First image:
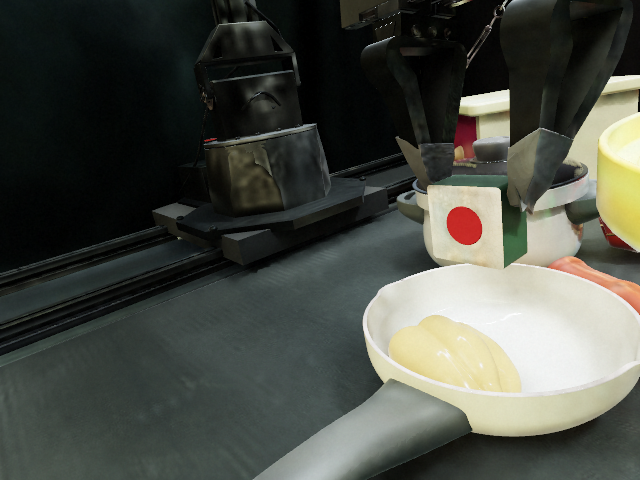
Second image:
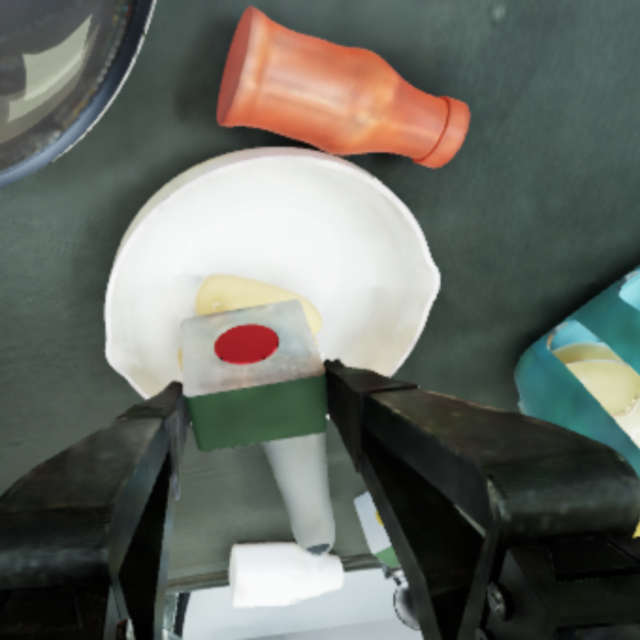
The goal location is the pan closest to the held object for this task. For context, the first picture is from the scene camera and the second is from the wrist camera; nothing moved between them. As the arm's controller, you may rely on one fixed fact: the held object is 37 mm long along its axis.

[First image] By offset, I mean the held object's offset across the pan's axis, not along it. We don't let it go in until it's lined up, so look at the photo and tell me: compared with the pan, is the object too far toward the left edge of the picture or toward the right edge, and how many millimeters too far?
Toward the left edge, 3 mm

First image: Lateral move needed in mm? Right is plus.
3 mm

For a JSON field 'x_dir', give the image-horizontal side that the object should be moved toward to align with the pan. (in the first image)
right

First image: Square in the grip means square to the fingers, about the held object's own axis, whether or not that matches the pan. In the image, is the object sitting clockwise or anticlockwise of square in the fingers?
anticlockwise

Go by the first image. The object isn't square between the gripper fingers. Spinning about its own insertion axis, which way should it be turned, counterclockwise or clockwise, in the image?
clockwise

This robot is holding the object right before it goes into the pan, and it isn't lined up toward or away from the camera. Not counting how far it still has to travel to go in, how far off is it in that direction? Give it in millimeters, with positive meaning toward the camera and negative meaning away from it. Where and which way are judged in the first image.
-15 mm

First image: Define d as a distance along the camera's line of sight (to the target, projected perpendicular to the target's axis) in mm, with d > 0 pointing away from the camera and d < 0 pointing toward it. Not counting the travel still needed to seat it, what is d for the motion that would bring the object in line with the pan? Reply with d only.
-15

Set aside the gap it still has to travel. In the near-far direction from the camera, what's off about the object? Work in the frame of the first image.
It's too far from the camera.
